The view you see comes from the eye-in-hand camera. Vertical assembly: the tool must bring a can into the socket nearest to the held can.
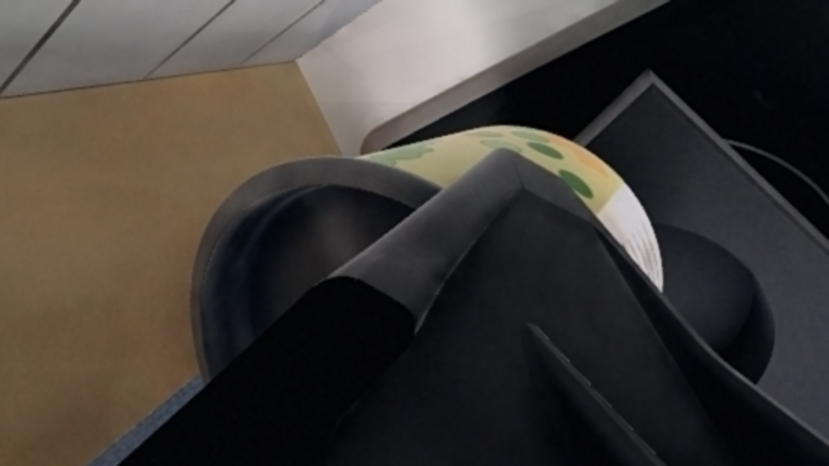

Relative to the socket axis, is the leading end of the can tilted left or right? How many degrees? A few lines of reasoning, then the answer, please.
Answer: Leading end at (500, 274)
10 mm back along its center line: (482, 290)
If it were straight, that would be at (489, 295)
The difference has a component of 7.4 px left
At about 4.92 px/mm, that's 7.4 / 4.92 = 1.5 mm
Its tail end leans asin(1.5 / 10) = 9° that way, so its leading end points right
=> Right, 9 degrees
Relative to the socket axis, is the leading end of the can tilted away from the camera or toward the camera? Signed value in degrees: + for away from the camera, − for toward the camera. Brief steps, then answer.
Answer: Leading end at (500, 274)
10 mm back along its center line: (482, 290)
If it were straight, that would be at (489, 295)
The difference has a component of 3.0 px toward the camera
At about 4.27 px/mm, that's 3.0 / 4.27 = 0.7 mm
Its tail end leans asin(0.7 / 10) = 4° that way, so its leading end points away from the camera
=> +4
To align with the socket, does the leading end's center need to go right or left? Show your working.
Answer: Leading end at (500, 274), socket at (626, 334)
Gap along the axis ≈ 32.7 mm
Pushed straight in, it lands at (525, 223)
Its miss has a component of 120.8 px left
Scale that way ≈ 3.84 px/mm
Offset = 120.8 / 3.84 = 31.5 mm
=> Right
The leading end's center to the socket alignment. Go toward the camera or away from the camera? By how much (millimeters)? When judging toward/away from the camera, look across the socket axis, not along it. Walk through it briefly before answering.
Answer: Leading end at (500, 274), socket at (626, 334)
Gap along the axis ≈ 32.7 mm
Pushed straight in, it lands at (525, 223)
Its miss has a component of 90.5 px toward the camera
Scale that way ≈ 3.24 px/mm
Offset = 90.5 / 3.24 = 27.9 mm
=> Away, 27.9 mm
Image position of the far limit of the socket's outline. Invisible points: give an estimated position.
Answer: (601, 424)
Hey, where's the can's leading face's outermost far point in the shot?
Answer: (482, 390)
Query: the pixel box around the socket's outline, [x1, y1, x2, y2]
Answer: [505, 221, 773, 430]
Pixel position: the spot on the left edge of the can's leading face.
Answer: (380, 243)
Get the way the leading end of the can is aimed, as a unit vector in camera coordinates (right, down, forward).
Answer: [0.53, -0.32, 0.79]
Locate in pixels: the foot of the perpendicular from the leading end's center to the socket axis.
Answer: (624, 411)
